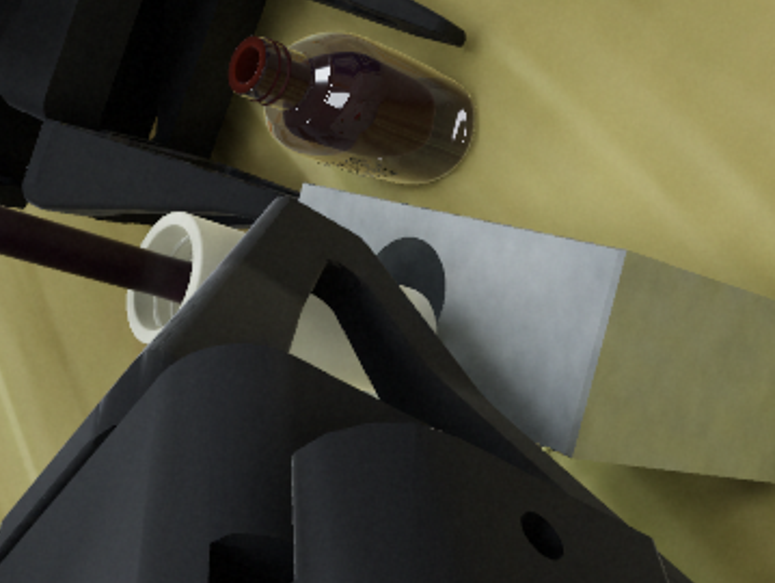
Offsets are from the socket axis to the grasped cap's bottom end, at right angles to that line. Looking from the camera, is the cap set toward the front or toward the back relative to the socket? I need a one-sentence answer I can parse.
It is set toward the front.
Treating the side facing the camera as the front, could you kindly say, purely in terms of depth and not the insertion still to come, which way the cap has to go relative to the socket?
Toward the back
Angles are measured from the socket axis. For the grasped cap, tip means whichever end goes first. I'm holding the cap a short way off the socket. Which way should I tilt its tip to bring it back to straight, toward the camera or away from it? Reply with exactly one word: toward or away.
away
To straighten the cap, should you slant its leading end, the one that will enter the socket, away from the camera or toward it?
away
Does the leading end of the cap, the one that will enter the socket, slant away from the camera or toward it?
toward
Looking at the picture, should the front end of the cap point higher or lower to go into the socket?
higher
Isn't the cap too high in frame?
No
